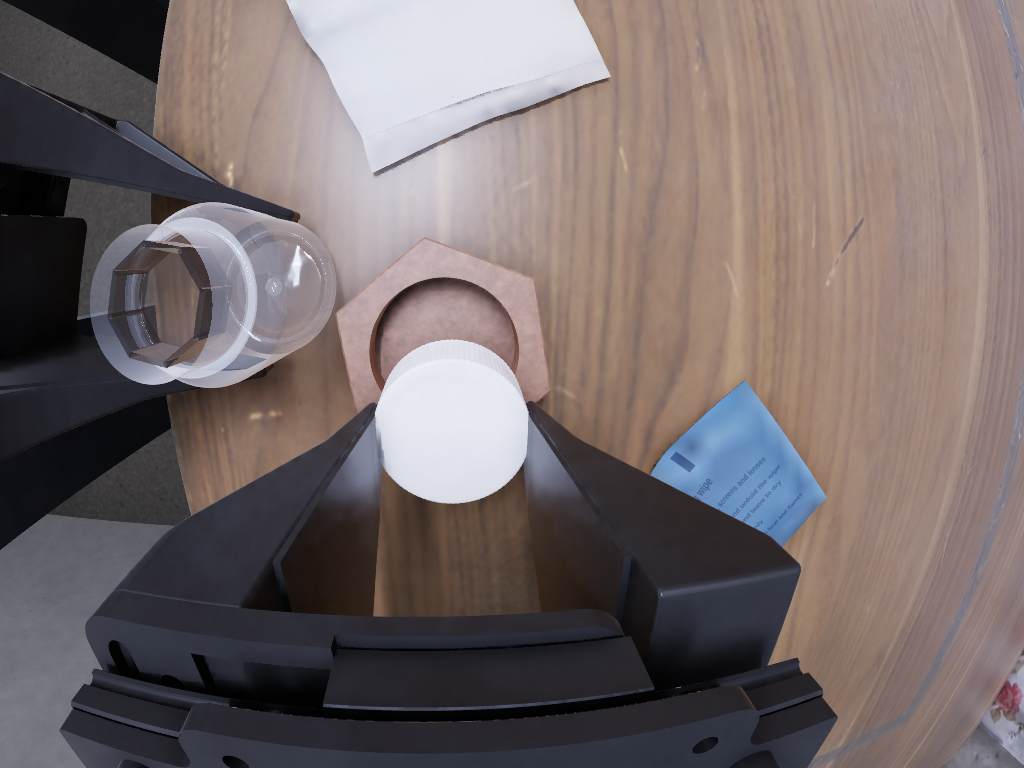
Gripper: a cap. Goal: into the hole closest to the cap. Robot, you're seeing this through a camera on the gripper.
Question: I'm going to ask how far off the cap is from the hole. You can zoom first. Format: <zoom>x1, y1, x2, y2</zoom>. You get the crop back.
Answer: <zoom>270, 220, 630, 580</zoom>
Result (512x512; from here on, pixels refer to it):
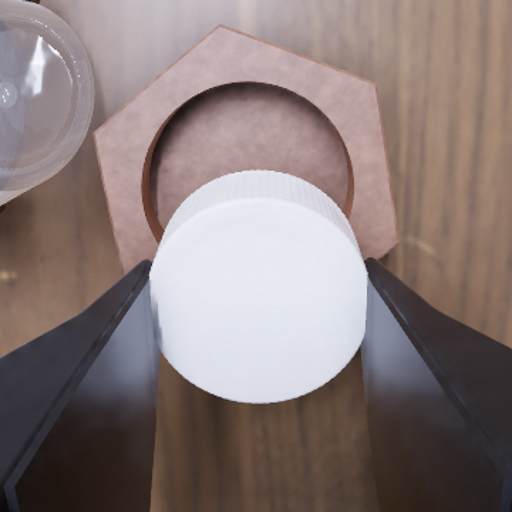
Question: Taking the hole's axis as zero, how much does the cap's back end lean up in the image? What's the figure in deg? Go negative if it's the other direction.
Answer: -6
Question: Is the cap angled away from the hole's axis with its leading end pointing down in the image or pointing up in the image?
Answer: Up
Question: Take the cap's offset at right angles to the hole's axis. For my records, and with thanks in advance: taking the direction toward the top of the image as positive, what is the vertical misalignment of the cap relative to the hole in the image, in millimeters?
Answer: -12 mm
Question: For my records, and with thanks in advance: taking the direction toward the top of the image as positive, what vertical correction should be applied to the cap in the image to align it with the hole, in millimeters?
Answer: +12 mm
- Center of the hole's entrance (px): [247, 189]
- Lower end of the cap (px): [258, 267]
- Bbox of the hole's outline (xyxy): [141, 81, 353, 291]
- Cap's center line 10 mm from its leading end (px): [258, 289]
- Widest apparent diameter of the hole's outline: 213 px
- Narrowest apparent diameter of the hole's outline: 209 px
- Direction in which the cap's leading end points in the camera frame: [-0.11, -0.32, 0.94]
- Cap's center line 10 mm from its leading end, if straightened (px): [258, 283]
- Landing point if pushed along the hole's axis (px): [258, 249]
